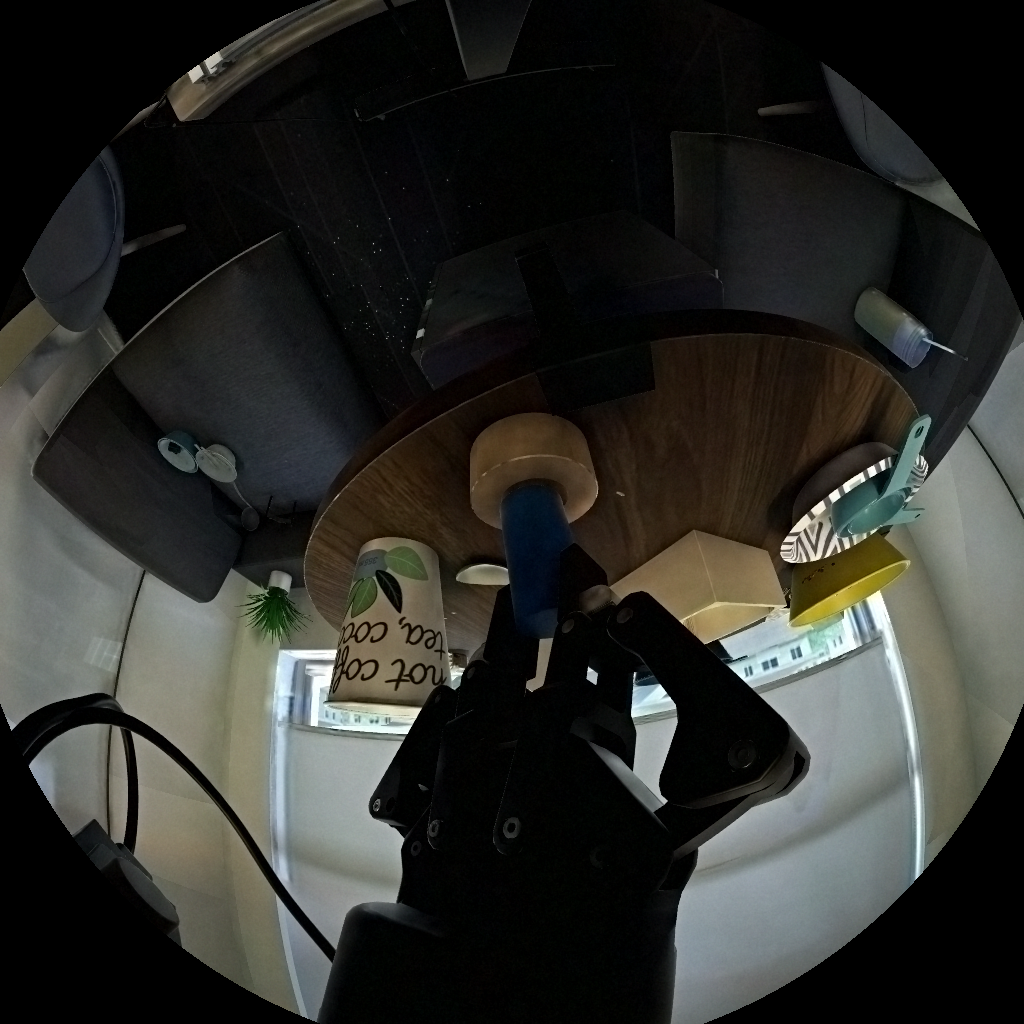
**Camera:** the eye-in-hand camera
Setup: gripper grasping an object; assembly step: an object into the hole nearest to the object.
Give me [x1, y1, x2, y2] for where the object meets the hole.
[400, 430, 660, 690]
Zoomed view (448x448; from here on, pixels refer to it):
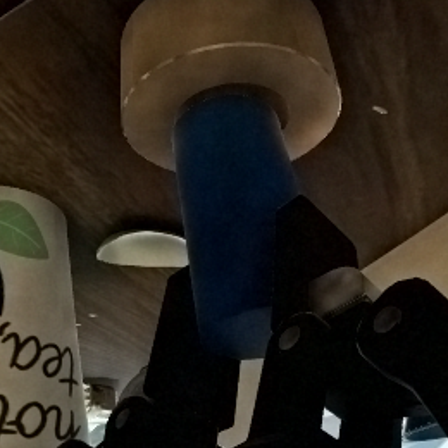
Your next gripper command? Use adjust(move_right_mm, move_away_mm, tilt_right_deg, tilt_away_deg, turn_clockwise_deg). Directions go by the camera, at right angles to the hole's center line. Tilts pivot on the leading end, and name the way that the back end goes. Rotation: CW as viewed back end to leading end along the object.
adjust(2.2, 0.0, -4, 6, 0)
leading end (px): [225, 132]
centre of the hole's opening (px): [232, 120]
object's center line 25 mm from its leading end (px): [241, 207]
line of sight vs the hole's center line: 54°
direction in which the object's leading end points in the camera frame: [-0.12, -0.75, 0.65]
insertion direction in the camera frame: [-0.06, -0.82, 0.56]
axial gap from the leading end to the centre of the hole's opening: 3.8 mm
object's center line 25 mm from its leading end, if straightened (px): [234, 214]
